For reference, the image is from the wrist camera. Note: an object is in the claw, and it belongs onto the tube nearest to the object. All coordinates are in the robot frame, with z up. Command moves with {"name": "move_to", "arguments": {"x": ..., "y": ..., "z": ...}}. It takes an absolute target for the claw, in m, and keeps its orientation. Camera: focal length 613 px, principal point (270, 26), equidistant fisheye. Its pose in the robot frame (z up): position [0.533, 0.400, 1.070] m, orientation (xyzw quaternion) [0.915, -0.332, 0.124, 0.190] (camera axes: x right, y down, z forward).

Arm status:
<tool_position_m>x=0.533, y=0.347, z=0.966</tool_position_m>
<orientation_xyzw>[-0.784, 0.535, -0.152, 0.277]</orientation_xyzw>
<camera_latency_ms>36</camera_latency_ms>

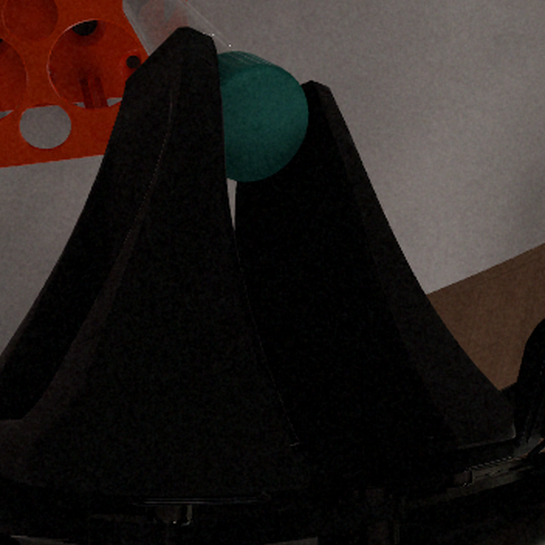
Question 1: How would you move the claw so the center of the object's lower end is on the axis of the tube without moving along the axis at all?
{"name": "move_to", "arguments": {"x": 0.533, "y": 0.347, "z": 0.966}}
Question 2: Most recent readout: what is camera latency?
36 ms
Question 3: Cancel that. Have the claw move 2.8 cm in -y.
{"name": "move_to", "arguments": {"x": 0.533, "y": 0.319, "z": 0.966}}
